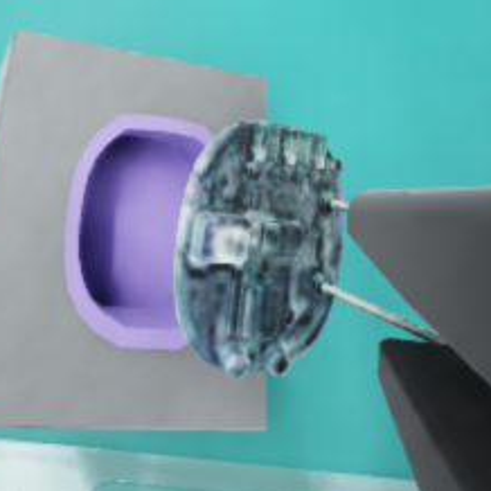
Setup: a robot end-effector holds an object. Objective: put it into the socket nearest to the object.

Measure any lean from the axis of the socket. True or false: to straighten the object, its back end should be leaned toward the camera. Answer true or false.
true

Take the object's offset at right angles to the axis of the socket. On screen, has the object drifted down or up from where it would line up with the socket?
Up

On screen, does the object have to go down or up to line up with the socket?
Down

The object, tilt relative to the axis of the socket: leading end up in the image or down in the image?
Up

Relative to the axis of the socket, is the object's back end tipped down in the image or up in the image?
Down
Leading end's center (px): [262, 237]
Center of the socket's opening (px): [157, 221]
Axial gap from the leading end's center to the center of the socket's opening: 29.3 mm
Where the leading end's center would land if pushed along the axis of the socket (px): [158, 216]
